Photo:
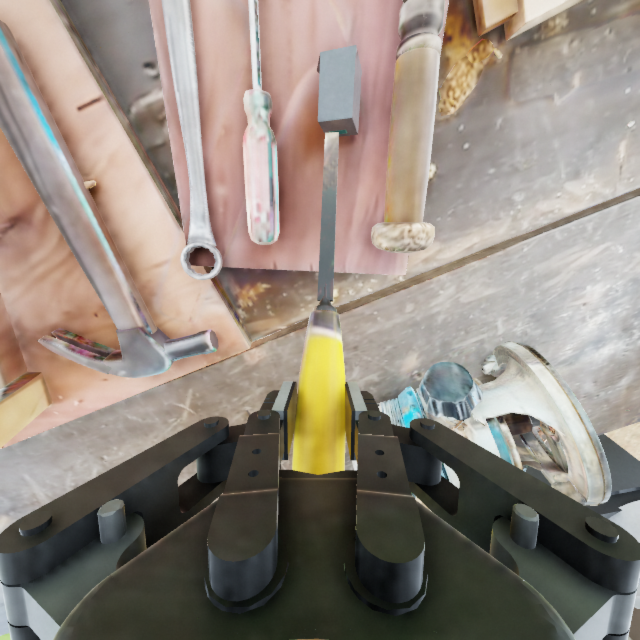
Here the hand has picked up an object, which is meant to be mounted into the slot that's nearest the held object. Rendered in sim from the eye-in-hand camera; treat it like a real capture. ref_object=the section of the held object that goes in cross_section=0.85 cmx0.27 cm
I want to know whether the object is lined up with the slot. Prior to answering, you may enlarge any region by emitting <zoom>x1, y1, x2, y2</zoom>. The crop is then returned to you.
<zoom>270, 90, 370, 190</zoom>
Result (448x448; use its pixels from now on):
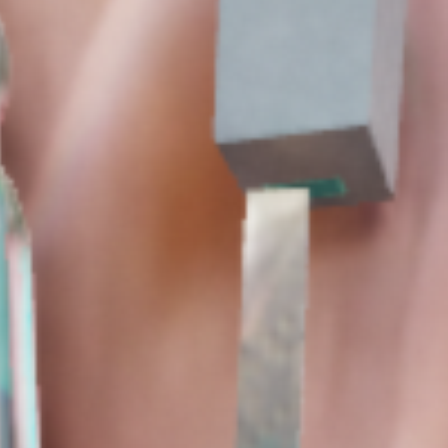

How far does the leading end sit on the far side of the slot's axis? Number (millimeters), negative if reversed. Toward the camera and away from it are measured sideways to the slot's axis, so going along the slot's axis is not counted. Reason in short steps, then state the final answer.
Leading end at (278, 192), slot at (305, 189)
Gap along the axis ≈ 4.1 mm
Pushed straight in, it lands at (279, 159)
Its miss has a component of 29.3 px to the near side
Scale that way ≈ 3.71 px/mm
Offset = 29.3 / 3.71 = 7.9 mm
Final answer: -7.9

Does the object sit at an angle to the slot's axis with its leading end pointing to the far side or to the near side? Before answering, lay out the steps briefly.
If it were straight, the object would be seen about 65° from end-on
It's seen about 46° from end-on
Its rear end leans 65 - 46 = 19° to the near side, so its leading end points to the far side
Final answer: Far side

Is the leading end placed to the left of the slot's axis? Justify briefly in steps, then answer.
Leading end at (278, 192), slot at (305, 189)
Gap along the axis ≈ 4.1 mm
Pushed straight in, it lands at (279, 159)
Its miss has a component of 27.3 px left
Scale that way ≈ 7.04 px/mm
Offset = 27.3 / 7.04 = 3.9 mm
Final answer: Yes

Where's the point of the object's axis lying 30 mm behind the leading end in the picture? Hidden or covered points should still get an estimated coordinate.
(270, 383)

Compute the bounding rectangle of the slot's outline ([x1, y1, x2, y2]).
[269, 179, 342, 200]

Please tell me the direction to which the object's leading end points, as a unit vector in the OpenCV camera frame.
[0.04, -0.98, 0.18]

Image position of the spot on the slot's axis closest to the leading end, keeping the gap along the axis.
(304, 220)

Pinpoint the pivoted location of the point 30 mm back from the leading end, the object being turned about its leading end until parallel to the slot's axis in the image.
(267, 419)
